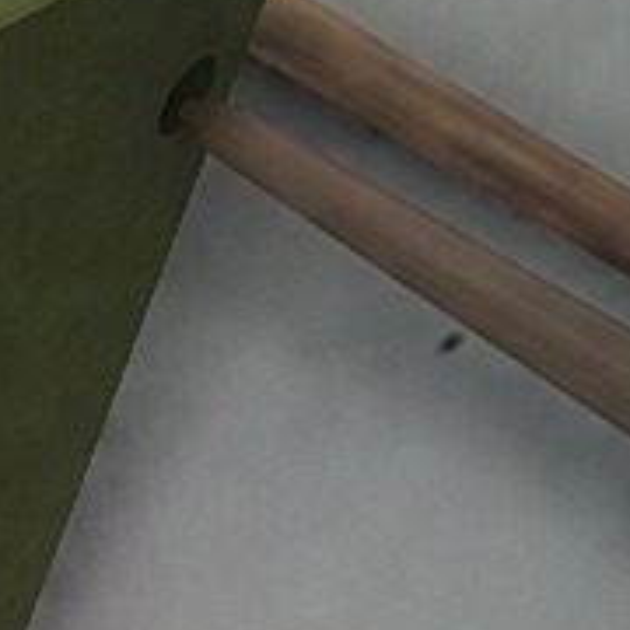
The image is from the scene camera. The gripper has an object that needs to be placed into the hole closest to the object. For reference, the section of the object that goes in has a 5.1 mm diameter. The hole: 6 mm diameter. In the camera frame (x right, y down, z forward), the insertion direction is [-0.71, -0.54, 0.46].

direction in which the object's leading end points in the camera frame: [-0.74, -0.54, 0.40]
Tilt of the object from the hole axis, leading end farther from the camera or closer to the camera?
closer
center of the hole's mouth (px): [187, 96]
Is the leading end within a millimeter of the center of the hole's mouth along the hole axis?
yes
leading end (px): [184, 106]
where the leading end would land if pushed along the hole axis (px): [182, 105]
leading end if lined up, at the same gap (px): [189, 97]
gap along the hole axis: 0.2 mm
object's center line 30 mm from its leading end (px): [586, 354]
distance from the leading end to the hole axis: 0.7 mm
